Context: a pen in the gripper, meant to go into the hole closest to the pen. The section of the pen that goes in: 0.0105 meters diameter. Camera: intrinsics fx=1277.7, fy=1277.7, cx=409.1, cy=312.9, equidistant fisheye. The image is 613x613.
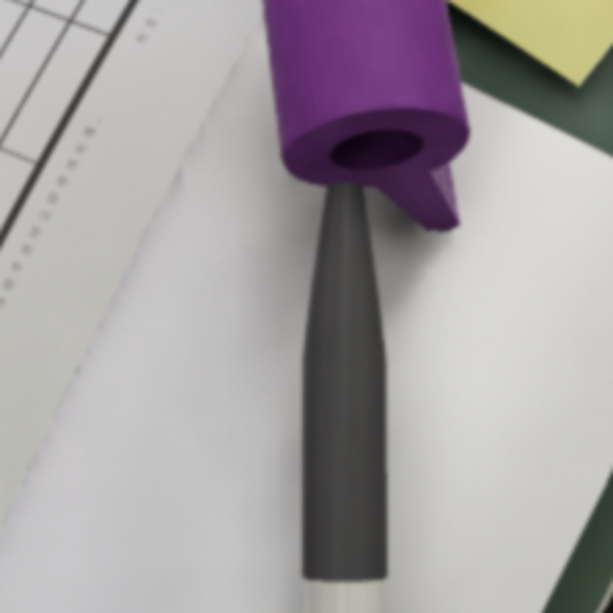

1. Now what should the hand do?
Swing the pen's tail end 9 degrees right and 12 degrees closer to the camera, pivoting on its leading end. Shift the pen 4.6 mm right and 1.7 mm closer to the camera. Then guide it straight in.
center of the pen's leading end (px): (344, 183)
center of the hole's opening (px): (376, 150)
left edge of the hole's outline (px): (329, 157)
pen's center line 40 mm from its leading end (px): (344, 504)
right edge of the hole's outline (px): (423, 143)
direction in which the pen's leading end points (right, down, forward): [0.00, -1.00, 0.08]
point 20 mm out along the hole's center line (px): (400, 301)
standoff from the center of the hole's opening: 3.1 mm
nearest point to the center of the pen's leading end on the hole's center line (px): (380, 173)
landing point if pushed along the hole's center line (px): (341, 161)
